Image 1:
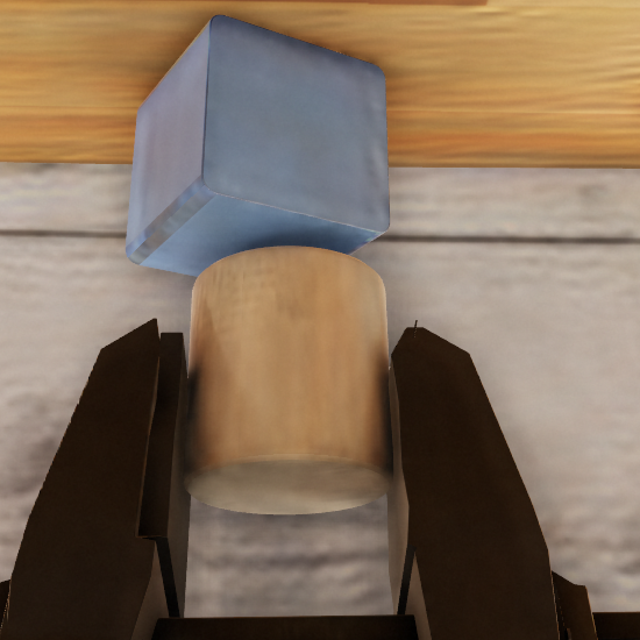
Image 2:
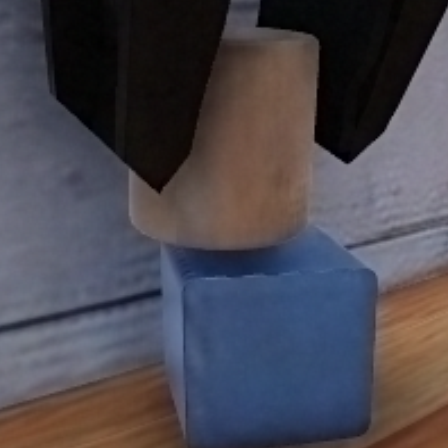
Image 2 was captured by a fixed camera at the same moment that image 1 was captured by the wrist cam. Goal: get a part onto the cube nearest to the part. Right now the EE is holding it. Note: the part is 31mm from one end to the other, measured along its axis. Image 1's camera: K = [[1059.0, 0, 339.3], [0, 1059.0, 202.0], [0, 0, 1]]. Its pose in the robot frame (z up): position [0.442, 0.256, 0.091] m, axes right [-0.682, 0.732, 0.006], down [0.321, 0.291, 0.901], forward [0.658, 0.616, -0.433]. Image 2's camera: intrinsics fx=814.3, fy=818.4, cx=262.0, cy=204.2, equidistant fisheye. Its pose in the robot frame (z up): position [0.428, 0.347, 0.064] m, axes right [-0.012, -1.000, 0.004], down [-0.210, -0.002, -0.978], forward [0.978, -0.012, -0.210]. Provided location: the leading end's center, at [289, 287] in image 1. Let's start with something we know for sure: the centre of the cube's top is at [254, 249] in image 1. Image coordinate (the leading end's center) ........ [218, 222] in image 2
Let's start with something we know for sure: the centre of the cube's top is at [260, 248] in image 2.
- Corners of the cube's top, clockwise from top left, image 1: [125, 263], [203, 190], [390, 235], [294, 296]
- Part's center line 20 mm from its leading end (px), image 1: [289, 415]
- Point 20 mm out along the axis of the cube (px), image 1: [250, 380]
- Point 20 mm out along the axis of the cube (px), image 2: [261, 125]
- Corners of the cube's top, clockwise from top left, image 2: [161, 231], [321, 223], [377, 267], [183, 279]
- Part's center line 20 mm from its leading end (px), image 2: [223, 99]
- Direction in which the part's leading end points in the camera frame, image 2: [-0.05, 0.96, 0.28]
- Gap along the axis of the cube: 4.3 mm
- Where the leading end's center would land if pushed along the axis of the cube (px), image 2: [219, 248]
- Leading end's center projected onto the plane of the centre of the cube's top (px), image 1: [289, 261]
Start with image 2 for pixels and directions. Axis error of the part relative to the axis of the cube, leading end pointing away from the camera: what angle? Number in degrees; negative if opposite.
4.1
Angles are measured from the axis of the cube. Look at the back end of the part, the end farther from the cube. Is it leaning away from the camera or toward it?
Toward it
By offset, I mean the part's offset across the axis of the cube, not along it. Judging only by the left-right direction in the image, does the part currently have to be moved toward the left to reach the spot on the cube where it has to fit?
No
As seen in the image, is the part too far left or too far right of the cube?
Too far left
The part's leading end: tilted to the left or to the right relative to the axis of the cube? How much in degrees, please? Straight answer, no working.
Left, 2.3°
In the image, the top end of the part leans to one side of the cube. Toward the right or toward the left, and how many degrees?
Toward the right, 2.3°
